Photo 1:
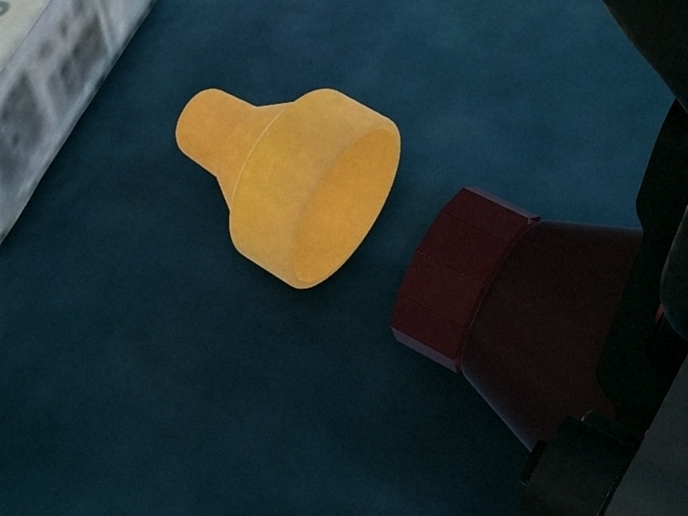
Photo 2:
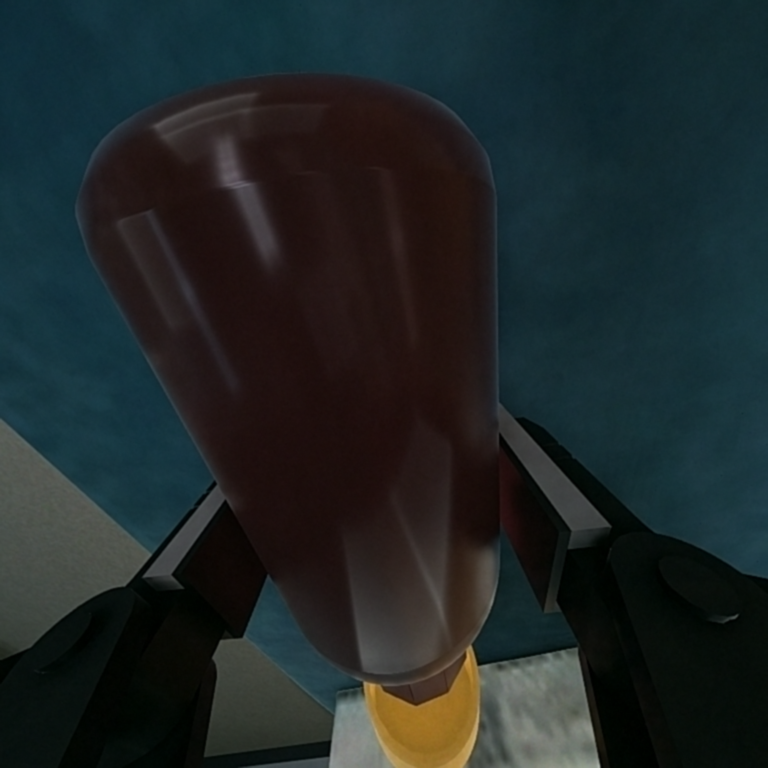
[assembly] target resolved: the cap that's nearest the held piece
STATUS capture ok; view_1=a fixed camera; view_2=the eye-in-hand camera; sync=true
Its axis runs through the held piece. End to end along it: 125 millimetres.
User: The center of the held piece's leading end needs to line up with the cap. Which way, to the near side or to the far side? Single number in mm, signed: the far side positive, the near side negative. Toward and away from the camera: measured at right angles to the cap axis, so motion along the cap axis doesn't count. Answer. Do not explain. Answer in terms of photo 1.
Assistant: -1
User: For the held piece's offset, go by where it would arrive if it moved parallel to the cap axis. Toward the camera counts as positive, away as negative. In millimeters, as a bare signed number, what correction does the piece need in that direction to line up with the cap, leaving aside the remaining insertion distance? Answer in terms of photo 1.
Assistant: 1
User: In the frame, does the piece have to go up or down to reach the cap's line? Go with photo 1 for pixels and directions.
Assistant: It has to go up in the frame.
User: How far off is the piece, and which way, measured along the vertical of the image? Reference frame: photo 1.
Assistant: 1 mm toward the bottom
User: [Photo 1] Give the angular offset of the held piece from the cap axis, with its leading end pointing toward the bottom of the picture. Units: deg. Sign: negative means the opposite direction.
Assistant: 3.3
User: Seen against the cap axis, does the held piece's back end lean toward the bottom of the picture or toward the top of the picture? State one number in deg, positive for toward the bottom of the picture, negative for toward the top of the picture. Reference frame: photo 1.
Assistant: -3.3
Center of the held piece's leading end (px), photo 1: (436, 263)
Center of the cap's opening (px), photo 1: (346, 206)
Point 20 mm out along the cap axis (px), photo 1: (421, 250)
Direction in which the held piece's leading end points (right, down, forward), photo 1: [-0.83, -0.44, 0.34]
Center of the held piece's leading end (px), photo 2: (412, 619)
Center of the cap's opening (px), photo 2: (418, 661)
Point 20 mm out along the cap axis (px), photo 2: (414, 631)
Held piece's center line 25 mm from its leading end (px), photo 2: (401, 575)
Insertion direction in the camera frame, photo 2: [0.13, 0.93, 0.34]
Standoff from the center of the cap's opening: 24 mm
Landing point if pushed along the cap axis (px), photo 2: (418, 656)
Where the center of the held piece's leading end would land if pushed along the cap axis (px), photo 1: (347, 210)
